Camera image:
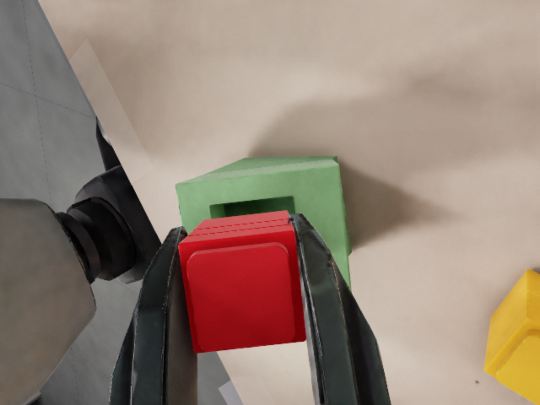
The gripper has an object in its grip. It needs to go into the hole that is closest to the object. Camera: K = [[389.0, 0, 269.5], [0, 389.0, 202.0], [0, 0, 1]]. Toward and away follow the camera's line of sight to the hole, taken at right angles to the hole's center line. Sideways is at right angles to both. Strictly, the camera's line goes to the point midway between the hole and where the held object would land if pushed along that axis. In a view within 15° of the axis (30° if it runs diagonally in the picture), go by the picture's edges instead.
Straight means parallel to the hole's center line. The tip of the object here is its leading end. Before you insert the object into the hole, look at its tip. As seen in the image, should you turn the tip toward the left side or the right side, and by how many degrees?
The right side, 4 degrees
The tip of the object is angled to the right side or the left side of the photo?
It is angled to the left side.
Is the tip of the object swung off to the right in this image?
No.
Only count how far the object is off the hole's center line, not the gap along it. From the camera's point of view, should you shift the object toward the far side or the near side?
The near side
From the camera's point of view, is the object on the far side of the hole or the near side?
The far side
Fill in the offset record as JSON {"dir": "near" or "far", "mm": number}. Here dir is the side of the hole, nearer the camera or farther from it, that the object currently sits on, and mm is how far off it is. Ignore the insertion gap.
{"dir": "far", "mm": 1.5}
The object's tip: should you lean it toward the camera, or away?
toward
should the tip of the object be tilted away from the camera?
no
